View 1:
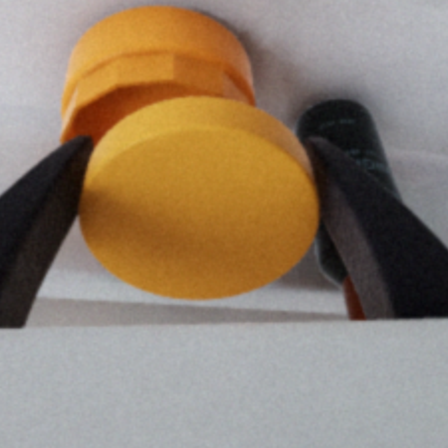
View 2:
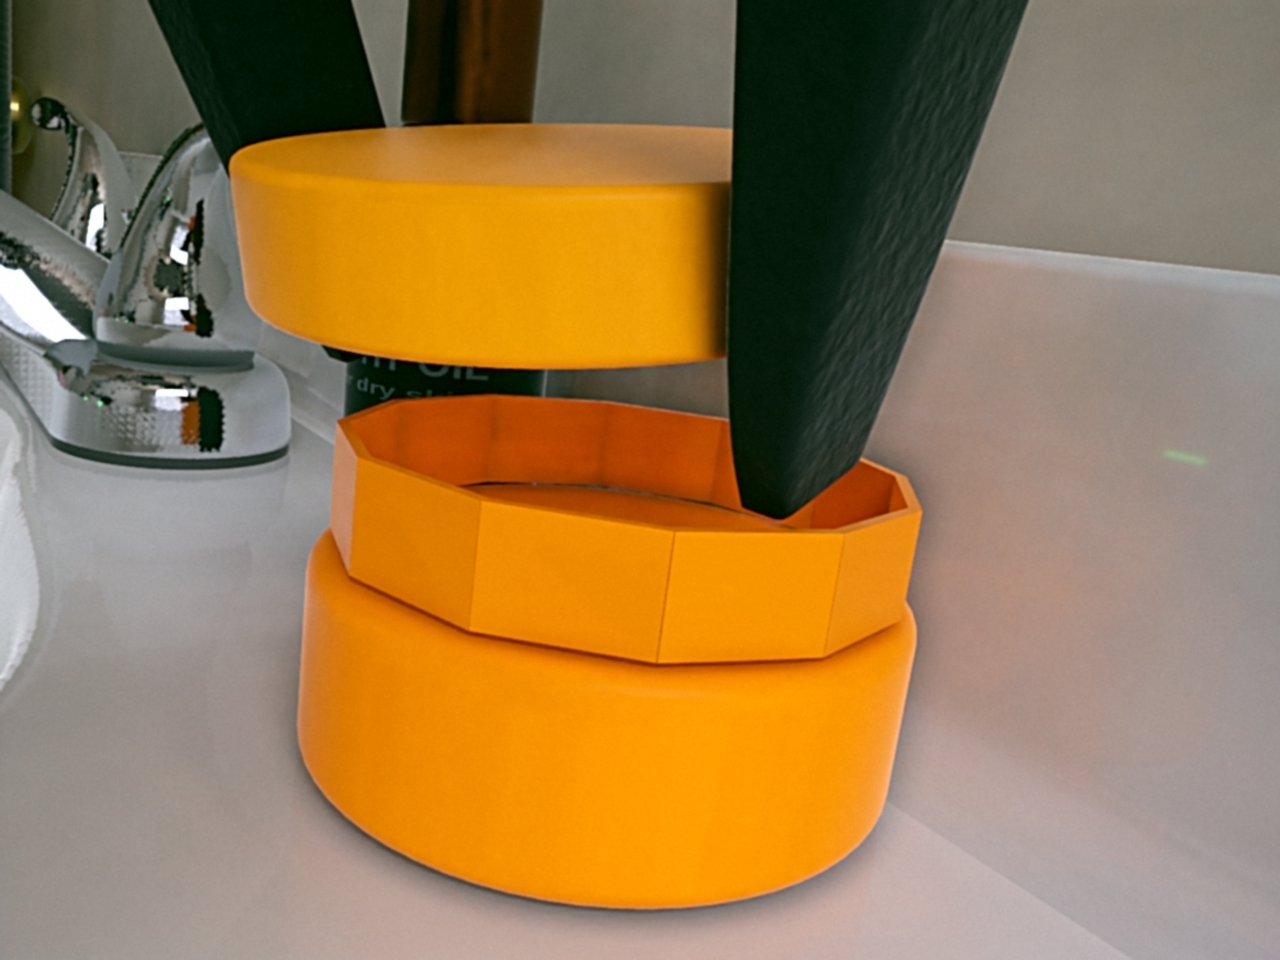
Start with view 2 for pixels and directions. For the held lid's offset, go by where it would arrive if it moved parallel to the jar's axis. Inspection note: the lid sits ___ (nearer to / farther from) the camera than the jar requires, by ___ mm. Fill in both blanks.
Farther from, 10 mm
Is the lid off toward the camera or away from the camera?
away from the camera
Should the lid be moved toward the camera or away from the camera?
toward the camera
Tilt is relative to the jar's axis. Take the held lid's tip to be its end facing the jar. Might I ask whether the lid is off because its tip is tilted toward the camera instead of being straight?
No
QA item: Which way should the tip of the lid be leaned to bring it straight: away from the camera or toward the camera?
The tip should be leaned 9° toward the camera.
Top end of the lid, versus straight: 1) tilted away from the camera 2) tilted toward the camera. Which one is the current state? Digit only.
2
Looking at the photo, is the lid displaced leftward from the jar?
Yes
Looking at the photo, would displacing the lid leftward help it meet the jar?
No
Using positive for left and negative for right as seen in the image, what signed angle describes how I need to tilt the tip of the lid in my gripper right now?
7°
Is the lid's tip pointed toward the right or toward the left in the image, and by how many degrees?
Toward the right, 7°
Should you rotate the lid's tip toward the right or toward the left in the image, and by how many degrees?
Toward the left, 7°
